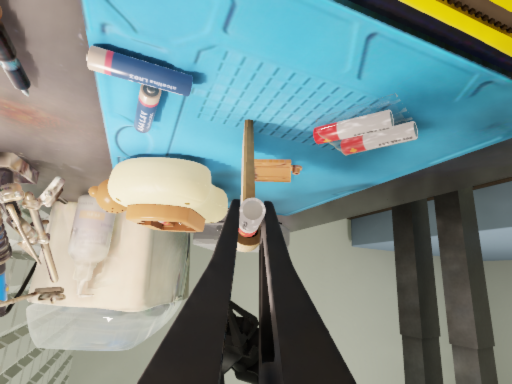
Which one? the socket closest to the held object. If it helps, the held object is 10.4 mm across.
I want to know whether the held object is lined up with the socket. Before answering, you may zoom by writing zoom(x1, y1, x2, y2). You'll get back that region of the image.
zoom(210, 180, 310, 280)
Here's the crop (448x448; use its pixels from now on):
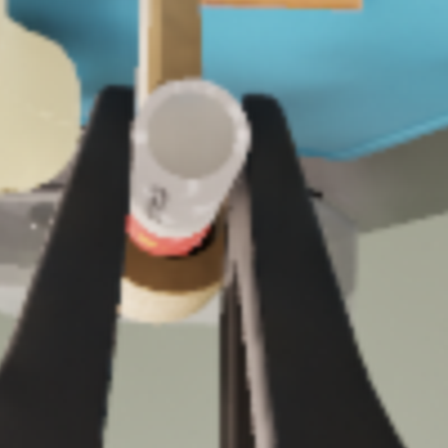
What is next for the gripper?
Shift the held object 0.1 cm toward the top of the picture. Then push it straight in.
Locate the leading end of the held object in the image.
[166, 214]
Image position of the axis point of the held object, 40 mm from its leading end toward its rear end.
[188, 143]
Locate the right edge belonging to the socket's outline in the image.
[230, 203]
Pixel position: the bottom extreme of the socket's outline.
[174, 258]
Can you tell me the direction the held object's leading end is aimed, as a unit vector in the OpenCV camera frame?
[-0.08, 0.27, 0.96]
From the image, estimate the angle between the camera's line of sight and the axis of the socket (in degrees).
10°
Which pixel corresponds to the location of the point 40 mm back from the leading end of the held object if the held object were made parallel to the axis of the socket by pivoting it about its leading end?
[190, 146]
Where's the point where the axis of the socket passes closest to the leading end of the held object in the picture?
[175, 202]
